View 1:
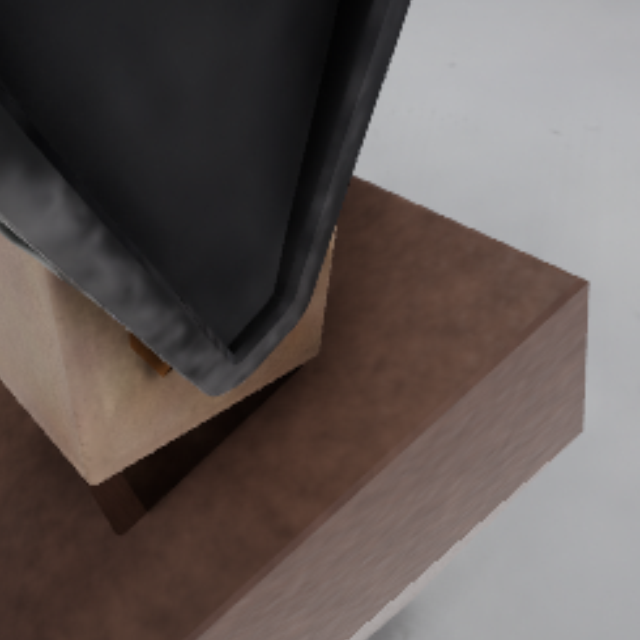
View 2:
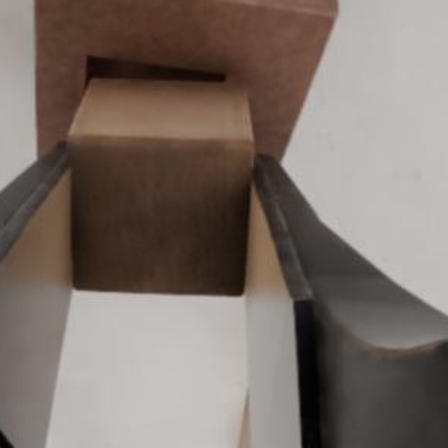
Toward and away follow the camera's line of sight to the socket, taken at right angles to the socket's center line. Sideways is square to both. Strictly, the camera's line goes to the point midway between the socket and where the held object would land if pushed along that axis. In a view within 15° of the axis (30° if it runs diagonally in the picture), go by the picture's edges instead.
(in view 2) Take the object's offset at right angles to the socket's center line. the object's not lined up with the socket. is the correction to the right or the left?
to the left

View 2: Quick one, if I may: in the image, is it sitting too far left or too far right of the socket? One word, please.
right

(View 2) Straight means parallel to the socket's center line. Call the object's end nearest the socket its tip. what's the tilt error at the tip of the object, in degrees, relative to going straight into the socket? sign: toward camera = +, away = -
-31°

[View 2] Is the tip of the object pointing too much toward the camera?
No

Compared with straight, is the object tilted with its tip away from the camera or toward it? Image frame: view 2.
It's tilted with its tip away from the camera.

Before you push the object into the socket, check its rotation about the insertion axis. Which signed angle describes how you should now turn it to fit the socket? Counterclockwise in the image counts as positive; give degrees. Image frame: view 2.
-7°

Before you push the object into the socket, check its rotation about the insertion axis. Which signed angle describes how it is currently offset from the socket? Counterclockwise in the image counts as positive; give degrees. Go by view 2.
+7°
